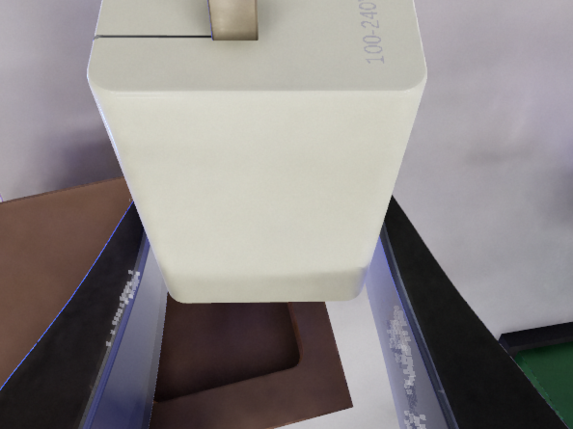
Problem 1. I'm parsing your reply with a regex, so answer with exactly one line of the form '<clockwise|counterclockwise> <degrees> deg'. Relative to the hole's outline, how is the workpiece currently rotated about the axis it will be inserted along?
clockwise 13 deg
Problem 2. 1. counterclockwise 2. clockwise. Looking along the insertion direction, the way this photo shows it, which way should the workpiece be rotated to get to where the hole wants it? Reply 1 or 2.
1
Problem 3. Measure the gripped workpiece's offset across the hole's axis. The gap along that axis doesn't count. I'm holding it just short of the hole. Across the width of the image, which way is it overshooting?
To the right.
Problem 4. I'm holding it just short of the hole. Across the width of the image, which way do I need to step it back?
To the left.
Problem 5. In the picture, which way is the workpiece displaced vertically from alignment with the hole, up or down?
Up
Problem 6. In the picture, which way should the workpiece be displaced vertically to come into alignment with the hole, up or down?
Down
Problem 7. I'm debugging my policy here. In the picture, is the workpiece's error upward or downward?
Upward
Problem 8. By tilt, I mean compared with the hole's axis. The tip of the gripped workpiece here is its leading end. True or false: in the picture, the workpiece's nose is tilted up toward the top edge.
False
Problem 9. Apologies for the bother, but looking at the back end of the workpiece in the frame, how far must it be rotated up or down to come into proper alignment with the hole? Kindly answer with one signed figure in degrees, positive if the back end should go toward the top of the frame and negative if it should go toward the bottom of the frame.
-14°
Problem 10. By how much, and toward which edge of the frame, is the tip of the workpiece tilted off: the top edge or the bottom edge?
14° toward the bottom edge
